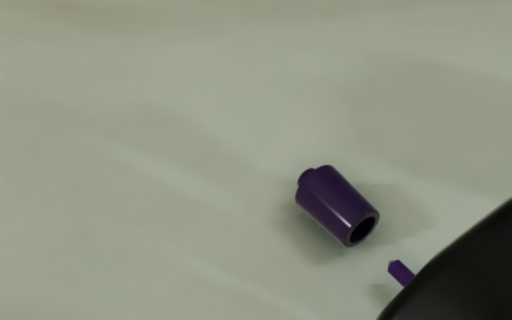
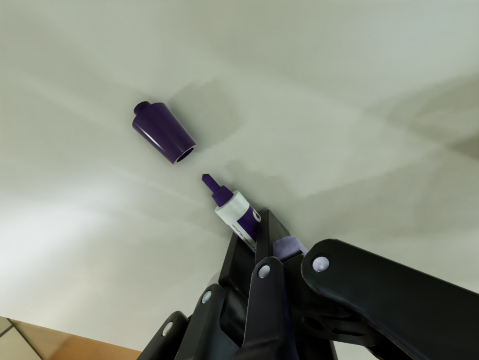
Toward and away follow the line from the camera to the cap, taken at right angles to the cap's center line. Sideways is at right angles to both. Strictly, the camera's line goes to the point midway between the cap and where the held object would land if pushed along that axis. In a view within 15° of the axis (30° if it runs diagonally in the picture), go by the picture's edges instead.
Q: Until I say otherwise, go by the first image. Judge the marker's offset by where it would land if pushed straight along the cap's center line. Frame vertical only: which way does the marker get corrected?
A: Toward the top
